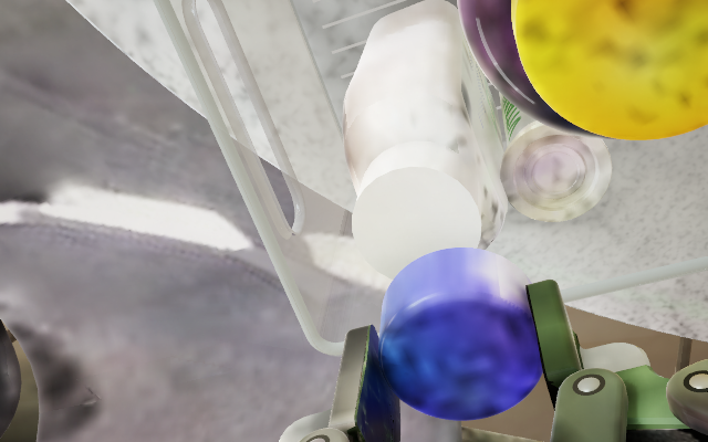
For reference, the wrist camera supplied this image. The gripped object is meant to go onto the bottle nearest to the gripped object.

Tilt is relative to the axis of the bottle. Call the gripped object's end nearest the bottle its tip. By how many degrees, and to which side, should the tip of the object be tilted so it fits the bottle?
2.2° to the right

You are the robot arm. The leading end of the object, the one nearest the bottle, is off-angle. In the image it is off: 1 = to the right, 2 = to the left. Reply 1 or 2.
2

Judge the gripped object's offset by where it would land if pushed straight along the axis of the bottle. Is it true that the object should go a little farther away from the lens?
No

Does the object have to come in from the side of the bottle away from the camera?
Yes

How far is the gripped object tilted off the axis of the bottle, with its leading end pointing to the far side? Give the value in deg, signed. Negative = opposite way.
-5.5

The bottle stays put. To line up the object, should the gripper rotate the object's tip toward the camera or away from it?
Rotate the tip 5.5° away from the camera.

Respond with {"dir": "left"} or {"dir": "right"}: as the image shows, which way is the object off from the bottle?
{"dir": "right"}

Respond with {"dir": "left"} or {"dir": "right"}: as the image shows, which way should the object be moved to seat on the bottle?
{"dir": "left"}

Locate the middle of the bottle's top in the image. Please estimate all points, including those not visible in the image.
(416, 228)

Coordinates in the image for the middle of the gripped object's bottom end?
(459, 313)

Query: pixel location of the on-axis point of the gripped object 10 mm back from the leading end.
(461, 341)

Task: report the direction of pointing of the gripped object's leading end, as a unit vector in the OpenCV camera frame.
[0.06, -0.55, 0.83]

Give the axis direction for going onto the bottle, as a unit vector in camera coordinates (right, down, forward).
[0.10, -0.47, 0.88]

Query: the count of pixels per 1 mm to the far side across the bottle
3.2

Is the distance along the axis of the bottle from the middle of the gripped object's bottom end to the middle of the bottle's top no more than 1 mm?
No

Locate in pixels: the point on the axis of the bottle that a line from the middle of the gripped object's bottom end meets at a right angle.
(412, 286)

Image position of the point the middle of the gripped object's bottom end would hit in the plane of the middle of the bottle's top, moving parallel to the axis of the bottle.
(458, 252)
